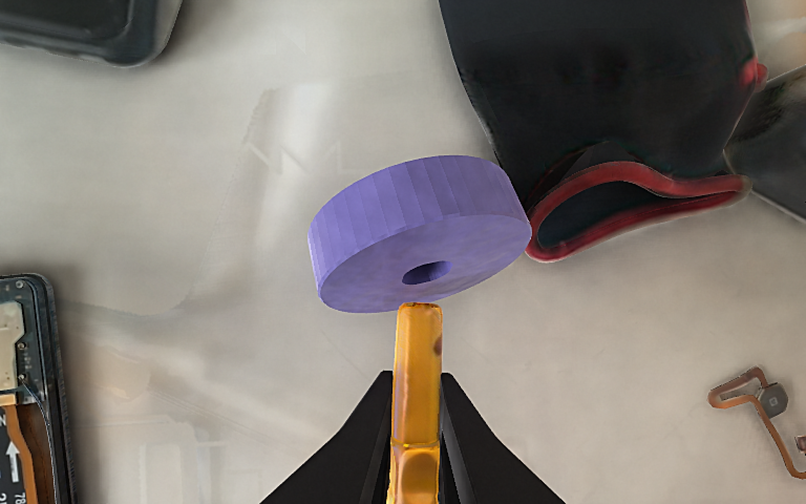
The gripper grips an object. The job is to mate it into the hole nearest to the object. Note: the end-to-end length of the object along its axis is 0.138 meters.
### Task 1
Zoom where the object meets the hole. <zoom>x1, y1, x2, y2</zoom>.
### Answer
<zoom>280, 204, 580, 504</zoom>
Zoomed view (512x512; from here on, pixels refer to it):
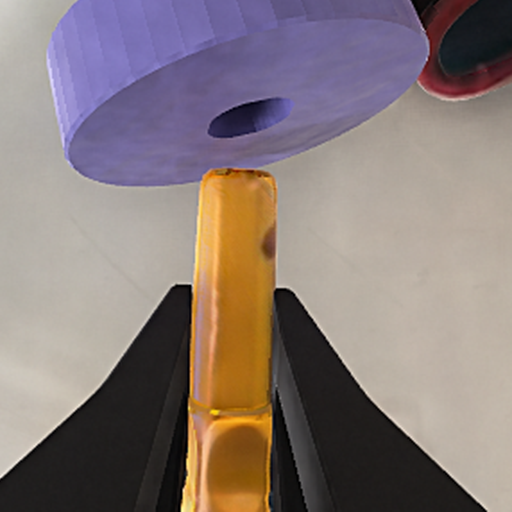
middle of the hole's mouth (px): x=250, y=118
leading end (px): x=239, y=168
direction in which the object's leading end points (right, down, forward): [0.05, -0.99, 0.16]
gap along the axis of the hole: 3 mm
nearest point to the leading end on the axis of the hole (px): x=257, y=140
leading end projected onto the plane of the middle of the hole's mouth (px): x=233, y=149
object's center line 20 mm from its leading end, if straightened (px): x=276, y=292
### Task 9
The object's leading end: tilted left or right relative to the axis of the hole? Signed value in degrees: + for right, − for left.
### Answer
19.5
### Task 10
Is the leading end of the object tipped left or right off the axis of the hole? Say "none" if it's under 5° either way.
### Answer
right
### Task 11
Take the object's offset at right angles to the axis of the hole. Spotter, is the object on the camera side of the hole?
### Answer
No
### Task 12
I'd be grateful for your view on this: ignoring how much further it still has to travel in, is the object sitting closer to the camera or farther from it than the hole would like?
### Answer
farther
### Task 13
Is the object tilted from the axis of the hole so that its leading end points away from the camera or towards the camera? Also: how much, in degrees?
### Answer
13.3° towards
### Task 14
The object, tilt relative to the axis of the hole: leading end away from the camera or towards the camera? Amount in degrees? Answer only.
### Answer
13.3° towards
